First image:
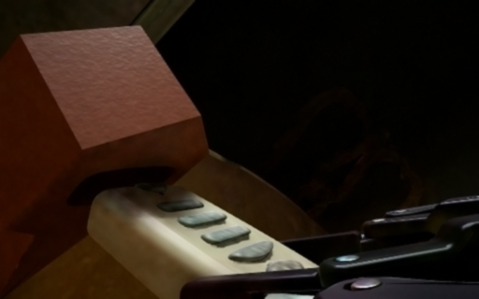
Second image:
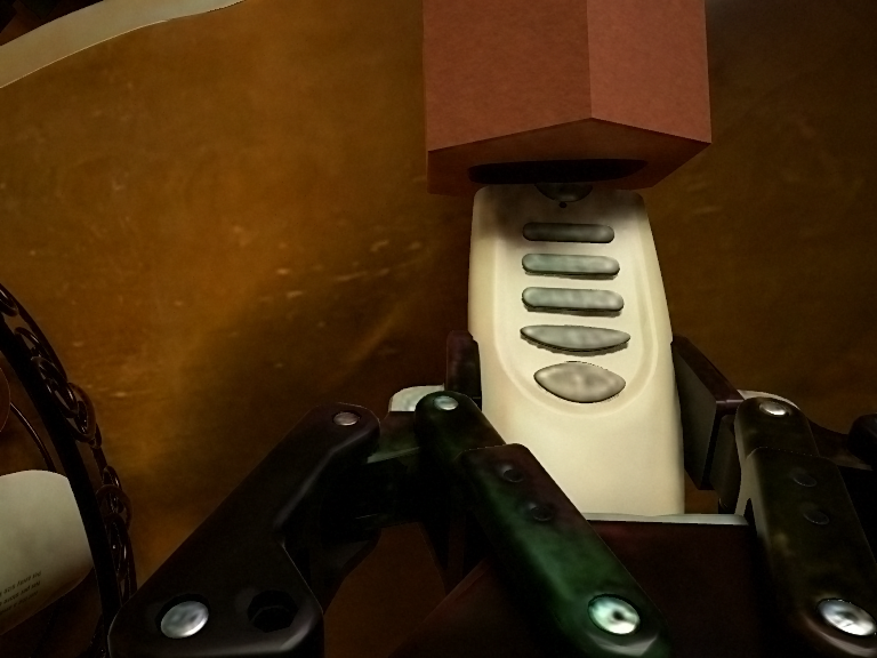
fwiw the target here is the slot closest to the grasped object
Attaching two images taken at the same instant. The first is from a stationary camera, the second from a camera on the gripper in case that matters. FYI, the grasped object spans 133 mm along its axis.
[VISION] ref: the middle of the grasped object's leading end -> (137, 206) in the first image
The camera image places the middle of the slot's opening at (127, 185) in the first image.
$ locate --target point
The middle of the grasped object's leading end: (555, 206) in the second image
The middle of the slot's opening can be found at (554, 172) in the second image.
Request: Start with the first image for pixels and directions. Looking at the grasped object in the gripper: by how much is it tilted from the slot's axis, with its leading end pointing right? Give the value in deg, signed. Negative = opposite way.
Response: -19

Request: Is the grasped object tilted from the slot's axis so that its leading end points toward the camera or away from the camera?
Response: away

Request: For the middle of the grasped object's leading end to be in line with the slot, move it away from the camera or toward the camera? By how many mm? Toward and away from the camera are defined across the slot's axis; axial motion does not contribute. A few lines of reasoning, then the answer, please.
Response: The first image: leading end at (137, 206), slot at (127, 185)
The second image: leading end at (555, 206), slot at (554, 172)
Let g be the gap along the axis, d the offset away from the first image's camera, and s the offset to the right in the first image
s ≈ -0.6 mm
In the first image it looks 9.5 mm out along the axis: 0.94 g + 0.34 d = 9.5
In the second image it looks -0.1 mm across the axis (right is positive): 0.64 d + 0.76 s = -0.1
Solving: g = 9.9 mm, d = 0.6 mm
Final answer: 0.6 mm toward

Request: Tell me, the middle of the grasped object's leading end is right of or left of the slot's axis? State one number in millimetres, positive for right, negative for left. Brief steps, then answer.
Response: Leading end at (137, 206), slot at (127, 185)
Gap along the axis ≈ 9.8 mm
Pushed straight in, it lands at (125, 186)
Its miss has a component of 1.6 px left
Scale that way ≈ 2.65 px/mm
Offset = 1.6 / 2.65 = 0.6 mm
Final answer: -0.6

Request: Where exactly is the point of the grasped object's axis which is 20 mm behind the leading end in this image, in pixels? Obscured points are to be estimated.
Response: (174, 232)

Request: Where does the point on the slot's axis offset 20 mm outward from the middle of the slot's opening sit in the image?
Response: (151, 227)

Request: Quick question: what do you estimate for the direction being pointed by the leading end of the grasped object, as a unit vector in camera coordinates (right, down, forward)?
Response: [-0.80, -0.40, 0.45]

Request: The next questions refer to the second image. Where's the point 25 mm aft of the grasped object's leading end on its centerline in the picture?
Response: (560, 276)

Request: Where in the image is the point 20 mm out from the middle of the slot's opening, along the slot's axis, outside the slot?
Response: (557, 240)

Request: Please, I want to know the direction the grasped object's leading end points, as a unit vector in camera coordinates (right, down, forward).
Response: [0.03, -0.86, 0.51]

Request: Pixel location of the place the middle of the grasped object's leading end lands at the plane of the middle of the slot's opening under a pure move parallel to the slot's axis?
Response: (553, 173)

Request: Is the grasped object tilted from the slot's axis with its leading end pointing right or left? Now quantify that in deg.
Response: 1 deg left

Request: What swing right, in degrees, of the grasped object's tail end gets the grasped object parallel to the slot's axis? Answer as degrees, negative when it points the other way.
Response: -1
